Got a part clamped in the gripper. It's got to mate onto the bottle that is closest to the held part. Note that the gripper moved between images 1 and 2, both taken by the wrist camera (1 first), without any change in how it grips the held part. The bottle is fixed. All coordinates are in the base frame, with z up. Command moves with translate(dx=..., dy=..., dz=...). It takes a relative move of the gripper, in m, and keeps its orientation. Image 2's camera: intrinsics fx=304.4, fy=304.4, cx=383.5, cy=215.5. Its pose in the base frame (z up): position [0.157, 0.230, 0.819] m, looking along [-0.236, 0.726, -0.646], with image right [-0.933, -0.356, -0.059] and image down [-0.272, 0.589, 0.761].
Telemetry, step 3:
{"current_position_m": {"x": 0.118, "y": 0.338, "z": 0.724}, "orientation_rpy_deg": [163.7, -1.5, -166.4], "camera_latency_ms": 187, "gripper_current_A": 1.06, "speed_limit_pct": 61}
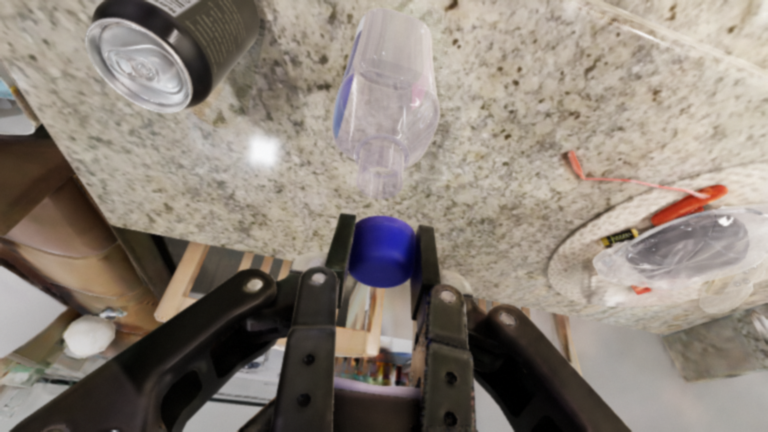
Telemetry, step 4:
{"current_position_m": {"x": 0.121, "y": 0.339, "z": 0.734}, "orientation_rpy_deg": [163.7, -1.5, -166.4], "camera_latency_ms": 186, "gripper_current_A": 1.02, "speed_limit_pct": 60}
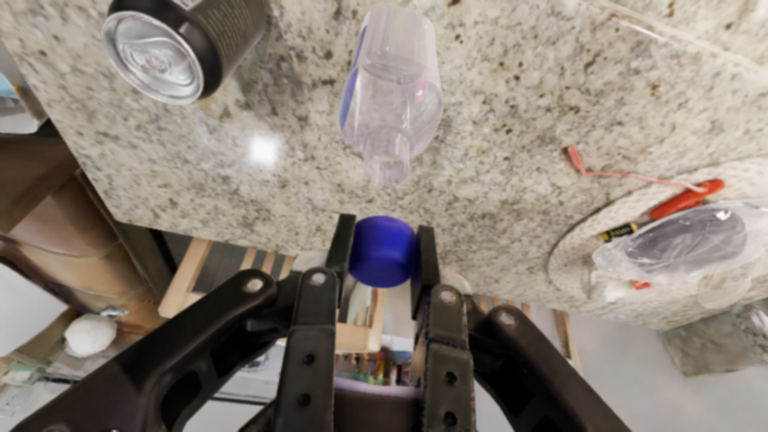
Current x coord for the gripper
0.121 m
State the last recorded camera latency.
186 ms
